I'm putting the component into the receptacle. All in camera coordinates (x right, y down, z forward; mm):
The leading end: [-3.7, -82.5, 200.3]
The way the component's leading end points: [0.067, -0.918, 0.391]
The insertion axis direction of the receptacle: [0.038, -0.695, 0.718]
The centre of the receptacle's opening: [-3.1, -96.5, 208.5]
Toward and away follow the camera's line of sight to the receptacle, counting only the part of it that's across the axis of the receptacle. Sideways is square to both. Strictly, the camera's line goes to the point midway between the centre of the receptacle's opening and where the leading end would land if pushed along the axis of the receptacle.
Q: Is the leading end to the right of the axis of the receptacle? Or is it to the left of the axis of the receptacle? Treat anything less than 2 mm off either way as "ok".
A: ok

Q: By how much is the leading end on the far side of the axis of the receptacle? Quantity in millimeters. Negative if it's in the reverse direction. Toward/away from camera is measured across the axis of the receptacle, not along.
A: 4.3

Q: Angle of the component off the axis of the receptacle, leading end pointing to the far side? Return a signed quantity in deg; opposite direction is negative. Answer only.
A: -22.8
